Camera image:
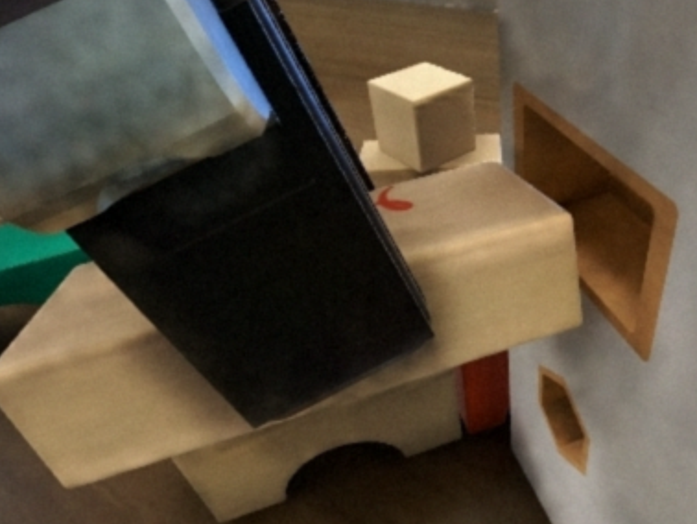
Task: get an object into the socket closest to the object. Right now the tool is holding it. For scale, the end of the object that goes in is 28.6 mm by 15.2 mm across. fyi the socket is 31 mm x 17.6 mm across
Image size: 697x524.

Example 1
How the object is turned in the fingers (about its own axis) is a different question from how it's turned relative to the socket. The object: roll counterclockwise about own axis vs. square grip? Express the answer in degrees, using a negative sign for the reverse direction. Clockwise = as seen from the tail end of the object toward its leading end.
+3
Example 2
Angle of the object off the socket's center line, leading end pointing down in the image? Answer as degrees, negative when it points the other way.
-1
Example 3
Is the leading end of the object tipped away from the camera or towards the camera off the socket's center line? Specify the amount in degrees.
towards, 5°
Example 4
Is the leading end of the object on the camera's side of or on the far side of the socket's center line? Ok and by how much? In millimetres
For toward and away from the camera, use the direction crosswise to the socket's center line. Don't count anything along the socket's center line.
far side, 6.3 mm
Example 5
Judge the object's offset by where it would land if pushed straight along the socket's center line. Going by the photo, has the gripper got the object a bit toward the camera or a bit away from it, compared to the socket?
A bit away from the camera, 6.3 mm.
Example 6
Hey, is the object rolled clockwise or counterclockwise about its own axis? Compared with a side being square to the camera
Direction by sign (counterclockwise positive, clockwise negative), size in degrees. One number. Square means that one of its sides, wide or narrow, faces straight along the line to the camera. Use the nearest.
-24
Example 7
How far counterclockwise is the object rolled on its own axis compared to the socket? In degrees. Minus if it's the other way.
+12
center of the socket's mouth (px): (574, 211)
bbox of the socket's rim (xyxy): [523, 101, 655, 335]
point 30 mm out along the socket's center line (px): (344, 273)
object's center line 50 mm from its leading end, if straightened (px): (145, 341)
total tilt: 5°
